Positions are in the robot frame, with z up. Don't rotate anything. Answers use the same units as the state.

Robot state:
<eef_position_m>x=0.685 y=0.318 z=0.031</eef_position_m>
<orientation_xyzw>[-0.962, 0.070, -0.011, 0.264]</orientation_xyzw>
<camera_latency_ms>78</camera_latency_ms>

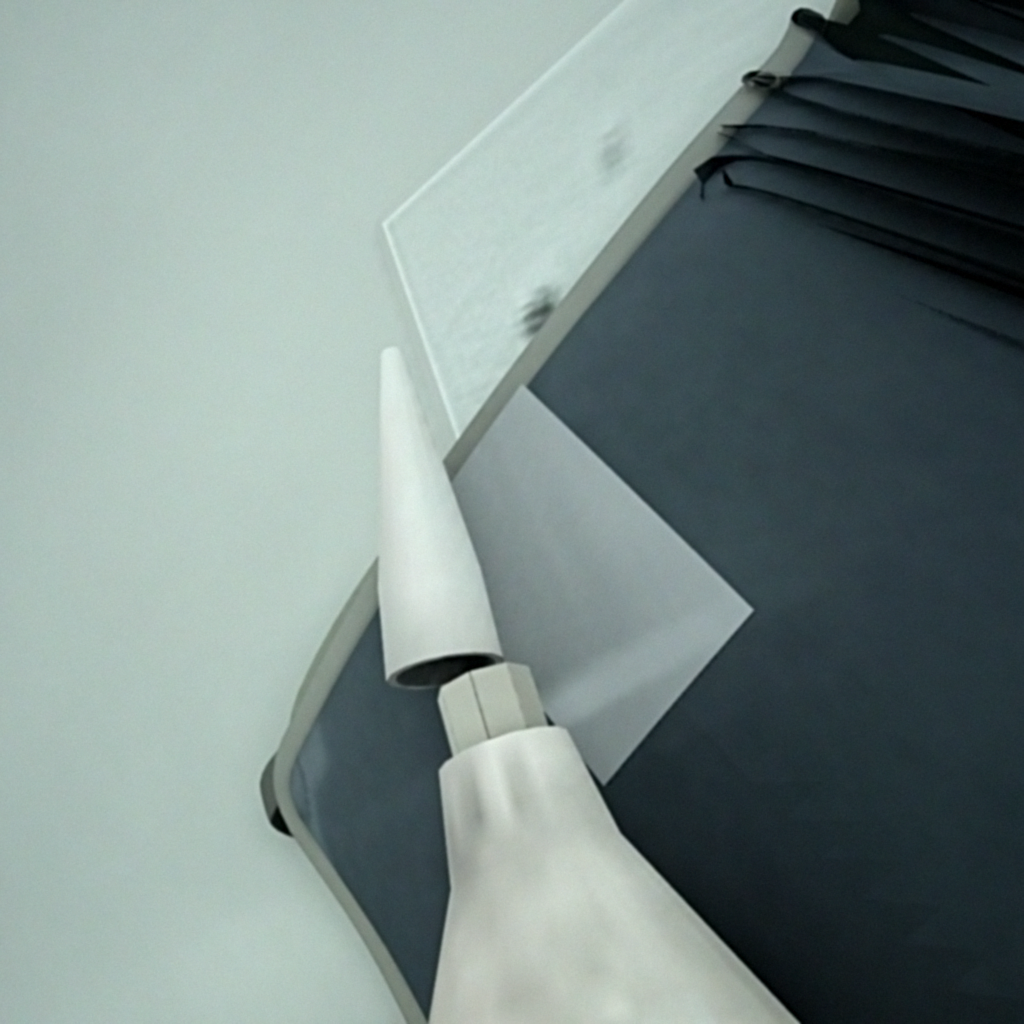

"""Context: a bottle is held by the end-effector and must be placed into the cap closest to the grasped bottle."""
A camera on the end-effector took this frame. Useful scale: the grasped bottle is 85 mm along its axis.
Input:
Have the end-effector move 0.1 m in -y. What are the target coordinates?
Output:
x=0.685 y=0.218 z=0.031
